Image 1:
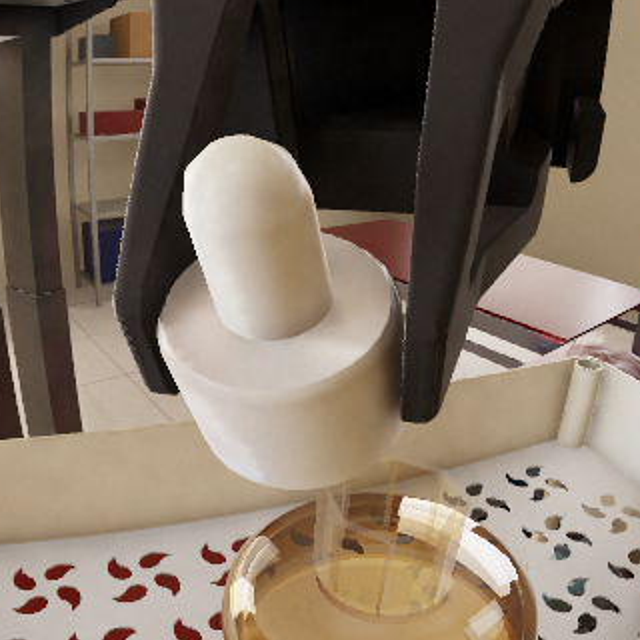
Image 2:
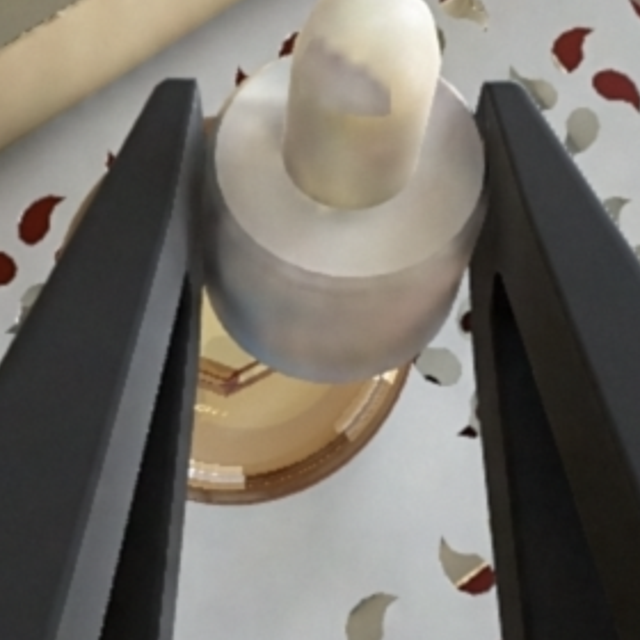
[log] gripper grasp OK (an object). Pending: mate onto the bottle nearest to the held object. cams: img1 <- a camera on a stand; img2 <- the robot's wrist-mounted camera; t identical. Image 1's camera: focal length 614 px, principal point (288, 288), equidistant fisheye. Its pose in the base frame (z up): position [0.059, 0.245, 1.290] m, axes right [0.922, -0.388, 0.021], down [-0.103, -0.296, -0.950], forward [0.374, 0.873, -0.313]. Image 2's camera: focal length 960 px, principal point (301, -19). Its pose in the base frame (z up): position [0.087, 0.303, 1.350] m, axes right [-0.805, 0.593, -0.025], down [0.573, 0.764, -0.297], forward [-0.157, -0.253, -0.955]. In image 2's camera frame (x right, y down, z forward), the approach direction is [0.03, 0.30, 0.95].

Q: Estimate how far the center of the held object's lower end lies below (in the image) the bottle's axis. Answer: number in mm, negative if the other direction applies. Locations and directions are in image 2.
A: -4
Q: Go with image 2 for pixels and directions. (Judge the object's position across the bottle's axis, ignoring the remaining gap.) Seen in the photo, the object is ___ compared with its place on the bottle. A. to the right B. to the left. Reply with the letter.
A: A
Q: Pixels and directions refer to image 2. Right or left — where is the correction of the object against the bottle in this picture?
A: Left
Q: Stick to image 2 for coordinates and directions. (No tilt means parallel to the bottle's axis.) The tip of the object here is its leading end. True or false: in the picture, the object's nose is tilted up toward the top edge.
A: False
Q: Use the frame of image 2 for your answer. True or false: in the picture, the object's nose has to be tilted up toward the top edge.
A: True
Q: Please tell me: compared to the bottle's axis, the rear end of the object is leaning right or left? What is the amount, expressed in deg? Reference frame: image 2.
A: Right, 1 degree
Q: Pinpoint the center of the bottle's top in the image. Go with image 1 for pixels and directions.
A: (393, 494)
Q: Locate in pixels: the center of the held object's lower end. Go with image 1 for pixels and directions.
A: (302, 397)
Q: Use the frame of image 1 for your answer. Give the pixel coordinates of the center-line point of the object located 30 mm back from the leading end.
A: (270, 171)
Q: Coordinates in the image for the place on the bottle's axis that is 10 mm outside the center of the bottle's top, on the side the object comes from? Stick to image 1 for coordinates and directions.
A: (402, 430)
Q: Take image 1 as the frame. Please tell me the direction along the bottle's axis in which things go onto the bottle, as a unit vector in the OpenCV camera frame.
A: [-0.02, 0.95, 0.31]
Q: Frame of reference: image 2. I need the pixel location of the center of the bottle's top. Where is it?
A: (223, 296)
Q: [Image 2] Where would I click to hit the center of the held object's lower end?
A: (331, 251)
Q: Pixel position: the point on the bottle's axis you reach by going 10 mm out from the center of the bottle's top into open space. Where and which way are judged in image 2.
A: (212, 298)
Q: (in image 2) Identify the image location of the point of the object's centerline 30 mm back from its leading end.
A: (341, 54)
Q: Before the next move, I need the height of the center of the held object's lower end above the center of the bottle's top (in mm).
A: 15 mm
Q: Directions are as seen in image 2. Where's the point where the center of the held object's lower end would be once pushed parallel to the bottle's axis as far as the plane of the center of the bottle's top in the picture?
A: (330, 255)
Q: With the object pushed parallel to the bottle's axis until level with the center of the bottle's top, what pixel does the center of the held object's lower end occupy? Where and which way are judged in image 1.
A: (299, 502)
